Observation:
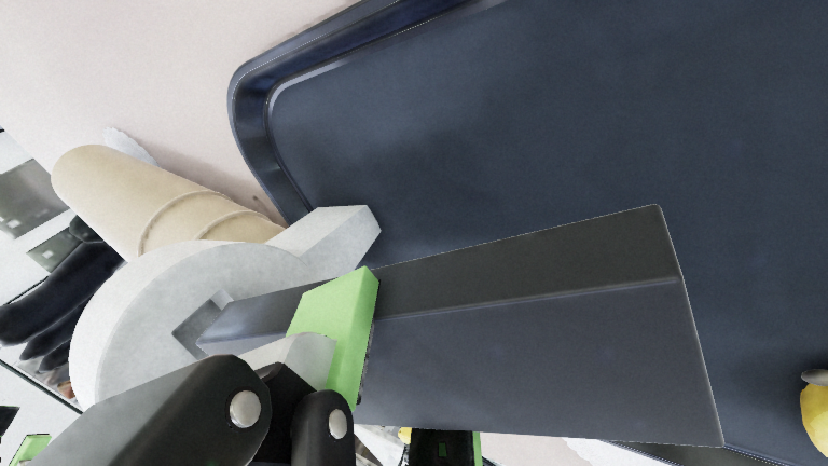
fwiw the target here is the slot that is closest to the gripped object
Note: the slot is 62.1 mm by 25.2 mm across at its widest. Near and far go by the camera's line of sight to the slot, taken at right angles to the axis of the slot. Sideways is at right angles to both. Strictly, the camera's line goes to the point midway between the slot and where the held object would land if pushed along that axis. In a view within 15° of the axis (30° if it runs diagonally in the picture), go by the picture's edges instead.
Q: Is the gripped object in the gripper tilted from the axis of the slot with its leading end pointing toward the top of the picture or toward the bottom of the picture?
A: down
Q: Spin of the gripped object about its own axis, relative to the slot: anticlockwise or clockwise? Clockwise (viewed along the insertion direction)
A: anticlockwise
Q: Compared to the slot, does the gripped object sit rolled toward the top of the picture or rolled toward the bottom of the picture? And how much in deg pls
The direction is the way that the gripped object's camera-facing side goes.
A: down, 3°
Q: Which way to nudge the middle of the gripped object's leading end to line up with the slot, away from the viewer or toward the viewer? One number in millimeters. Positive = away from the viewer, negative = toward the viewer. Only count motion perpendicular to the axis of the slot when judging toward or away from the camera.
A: -3
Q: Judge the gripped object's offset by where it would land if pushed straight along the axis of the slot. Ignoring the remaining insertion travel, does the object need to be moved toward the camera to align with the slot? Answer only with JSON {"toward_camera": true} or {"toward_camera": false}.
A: {"toward_camera": true}
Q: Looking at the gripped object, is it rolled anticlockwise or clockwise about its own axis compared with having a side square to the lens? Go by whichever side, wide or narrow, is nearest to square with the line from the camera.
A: clockwise
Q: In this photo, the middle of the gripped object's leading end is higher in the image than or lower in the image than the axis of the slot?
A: higher
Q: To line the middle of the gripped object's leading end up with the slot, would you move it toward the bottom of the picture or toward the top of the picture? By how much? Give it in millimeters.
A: down, 1 mm
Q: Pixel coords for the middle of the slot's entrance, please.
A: (244, 357)
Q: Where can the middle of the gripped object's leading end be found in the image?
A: (262, 363)
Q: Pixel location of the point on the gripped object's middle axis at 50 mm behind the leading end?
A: (347, 357)
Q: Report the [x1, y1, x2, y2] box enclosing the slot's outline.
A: [168, 287, 301, 421]
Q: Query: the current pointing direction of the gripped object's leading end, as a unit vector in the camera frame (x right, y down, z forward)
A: [-0.82, 0.23, 0.53]
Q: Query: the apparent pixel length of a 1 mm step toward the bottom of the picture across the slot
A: 2.6
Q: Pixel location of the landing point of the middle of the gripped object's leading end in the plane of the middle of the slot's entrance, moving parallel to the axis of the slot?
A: (250, 357)
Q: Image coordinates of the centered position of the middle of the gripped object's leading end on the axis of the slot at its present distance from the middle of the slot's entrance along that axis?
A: (256, 363)
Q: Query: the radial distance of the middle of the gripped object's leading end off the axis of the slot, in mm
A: 3 mm
